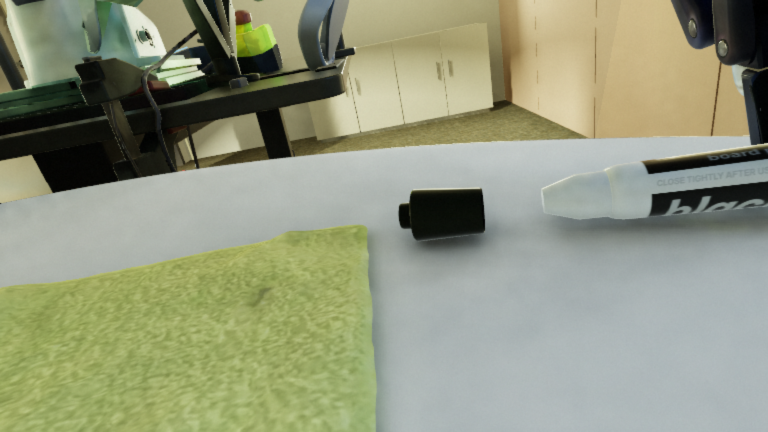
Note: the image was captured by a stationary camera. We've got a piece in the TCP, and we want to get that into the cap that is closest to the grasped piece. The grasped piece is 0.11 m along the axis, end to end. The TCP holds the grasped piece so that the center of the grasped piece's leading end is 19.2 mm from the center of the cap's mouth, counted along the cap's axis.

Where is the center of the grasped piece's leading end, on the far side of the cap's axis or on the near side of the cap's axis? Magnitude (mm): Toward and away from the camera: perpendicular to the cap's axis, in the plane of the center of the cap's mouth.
Unclear from this view: probably between 17.0 mm to the near side and 8.0 mm to the far side. A closer look or another angle would help.

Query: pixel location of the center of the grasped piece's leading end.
(542, 200)

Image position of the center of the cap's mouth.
(482, 210)

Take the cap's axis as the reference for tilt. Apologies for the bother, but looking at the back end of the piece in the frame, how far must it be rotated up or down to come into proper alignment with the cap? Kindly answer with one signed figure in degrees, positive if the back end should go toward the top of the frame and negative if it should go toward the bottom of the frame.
-2°

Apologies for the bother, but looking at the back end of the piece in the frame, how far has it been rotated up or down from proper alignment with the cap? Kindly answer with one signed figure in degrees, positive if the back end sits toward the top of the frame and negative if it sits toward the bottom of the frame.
+2°

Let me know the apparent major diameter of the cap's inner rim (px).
44 px

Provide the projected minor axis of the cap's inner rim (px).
2 px

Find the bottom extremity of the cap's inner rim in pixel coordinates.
(484, 232)

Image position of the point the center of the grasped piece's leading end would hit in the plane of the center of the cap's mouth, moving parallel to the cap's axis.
(482, 205)

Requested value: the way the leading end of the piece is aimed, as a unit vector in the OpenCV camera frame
[-0.95, 0.11, 0.29]

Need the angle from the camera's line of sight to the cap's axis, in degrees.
87 degrees

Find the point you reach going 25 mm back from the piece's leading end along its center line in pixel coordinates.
(628, 190)

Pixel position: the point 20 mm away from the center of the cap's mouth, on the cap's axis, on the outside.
(546, 205)

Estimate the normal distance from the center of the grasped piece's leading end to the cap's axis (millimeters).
3.4 mm
